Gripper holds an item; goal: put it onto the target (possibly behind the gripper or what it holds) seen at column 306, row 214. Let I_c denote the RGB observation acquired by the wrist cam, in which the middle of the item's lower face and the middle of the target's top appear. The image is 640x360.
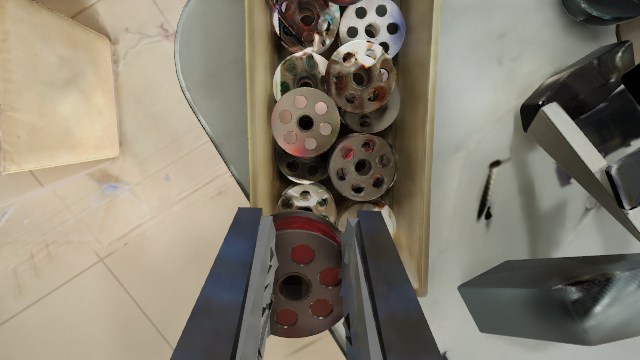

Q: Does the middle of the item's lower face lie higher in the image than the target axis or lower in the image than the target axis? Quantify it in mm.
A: 6 mm higher

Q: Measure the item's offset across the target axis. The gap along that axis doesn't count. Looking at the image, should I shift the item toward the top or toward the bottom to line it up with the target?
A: Shift it toward the bottom of the image.

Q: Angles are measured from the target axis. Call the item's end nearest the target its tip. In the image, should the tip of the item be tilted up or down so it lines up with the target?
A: down

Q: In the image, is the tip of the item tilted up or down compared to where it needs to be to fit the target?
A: up

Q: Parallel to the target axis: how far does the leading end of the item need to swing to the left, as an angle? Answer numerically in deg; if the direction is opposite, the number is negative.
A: 0

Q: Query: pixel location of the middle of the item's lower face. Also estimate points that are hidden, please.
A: (295, 260)

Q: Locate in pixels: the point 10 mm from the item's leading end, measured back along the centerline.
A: (294, 284)

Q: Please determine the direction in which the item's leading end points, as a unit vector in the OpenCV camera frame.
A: [-0.04, -0.30, 0.95]

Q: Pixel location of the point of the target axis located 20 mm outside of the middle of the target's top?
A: (306, 228)

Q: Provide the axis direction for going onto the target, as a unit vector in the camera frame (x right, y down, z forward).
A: [-0.03, -0.17, 0.99]

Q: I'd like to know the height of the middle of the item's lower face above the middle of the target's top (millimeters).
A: 62
